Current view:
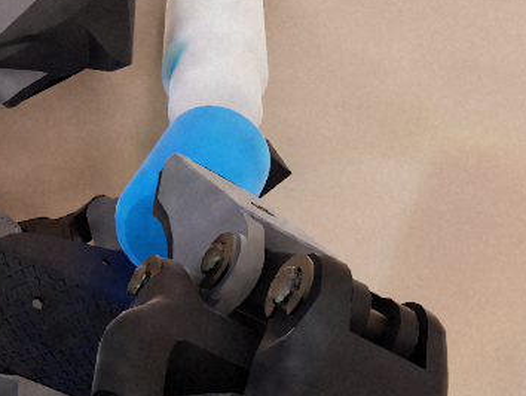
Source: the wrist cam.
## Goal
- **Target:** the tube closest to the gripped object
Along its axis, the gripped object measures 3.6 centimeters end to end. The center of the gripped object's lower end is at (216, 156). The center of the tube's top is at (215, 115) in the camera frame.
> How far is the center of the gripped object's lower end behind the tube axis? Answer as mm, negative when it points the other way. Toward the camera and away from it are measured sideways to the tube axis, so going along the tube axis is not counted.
2
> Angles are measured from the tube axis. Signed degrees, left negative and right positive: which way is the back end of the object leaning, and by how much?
-14°
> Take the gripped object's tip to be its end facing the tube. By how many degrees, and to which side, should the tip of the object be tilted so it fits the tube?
14° to the left
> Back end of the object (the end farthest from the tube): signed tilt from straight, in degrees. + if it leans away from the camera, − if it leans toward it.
-11°
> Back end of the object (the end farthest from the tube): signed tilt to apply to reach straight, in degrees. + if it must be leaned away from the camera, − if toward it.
11°
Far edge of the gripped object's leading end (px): (213, 205)
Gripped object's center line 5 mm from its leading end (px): (210, 166)
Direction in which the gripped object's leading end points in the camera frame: [0.21, -0.47, 0.86]
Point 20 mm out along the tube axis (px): (215, 167)
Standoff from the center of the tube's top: 14 mm
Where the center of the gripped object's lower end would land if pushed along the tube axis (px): (215, 122)
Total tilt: 18°
